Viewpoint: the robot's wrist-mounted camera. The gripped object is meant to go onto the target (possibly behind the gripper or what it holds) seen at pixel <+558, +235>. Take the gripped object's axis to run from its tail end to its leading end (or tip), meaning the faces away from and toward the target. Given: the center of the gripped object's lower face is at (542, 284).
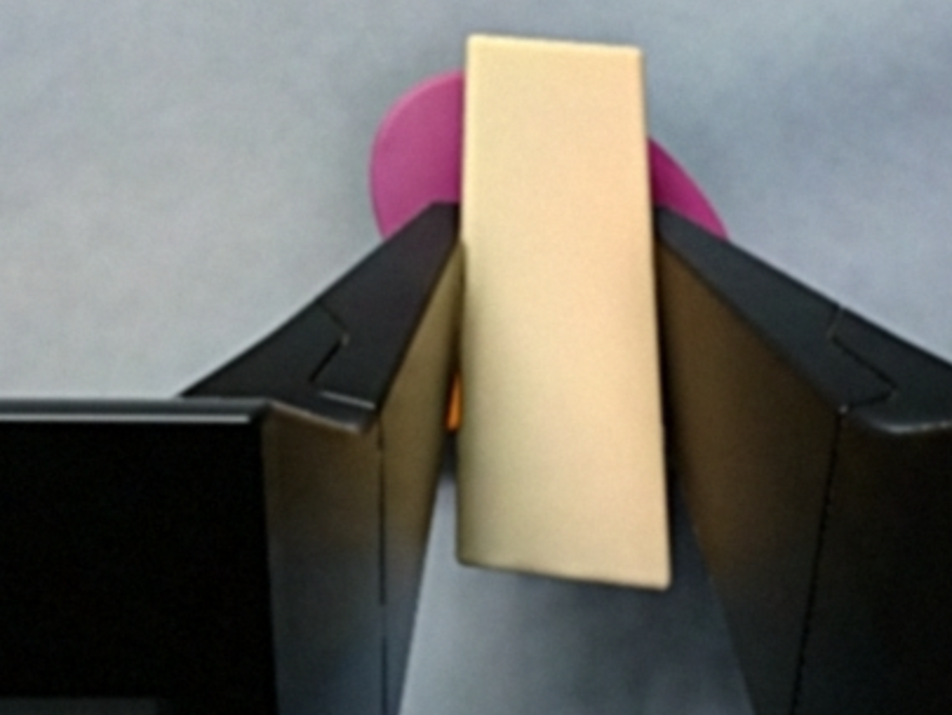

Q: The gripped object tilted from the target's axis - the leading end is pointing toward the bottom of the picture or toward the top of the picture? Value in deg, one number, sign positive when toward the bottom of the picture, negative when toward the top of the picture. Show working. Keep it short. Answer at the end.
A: Leading end at (542, 284)
20 mm back along its center line: (559, 288)
If it were straight, that would be at (562, 291)
The difference has a component of 2.6 px toward the top of the picture
At about 9.05 px/mm, that's 2.6 / 9.05 = 0.3 mm
Its tail end leans asin(0.3 / 20) = 1° that way, so its leading end points toward the bottom of the picture
Answer: 1
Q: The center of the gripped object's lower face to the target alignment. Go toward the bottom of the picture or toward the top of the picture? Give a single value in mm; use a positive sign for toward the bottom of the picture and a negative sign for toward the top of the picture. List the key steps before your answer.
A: Leading end at (542, 284), target at (558, 235)
Gap along the axis ≈ 1.3 mm
Pushed straight on, it lands at (541, 284)
Its miss has a component of 48.6 px toward the bottom of the picture
Scale that way ≈ 7.3 px/mm
Offset = 48.6 / 7.3 = 6.7 mm
Answer: -6.7
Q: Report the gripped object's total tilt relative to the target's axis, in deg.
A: 1
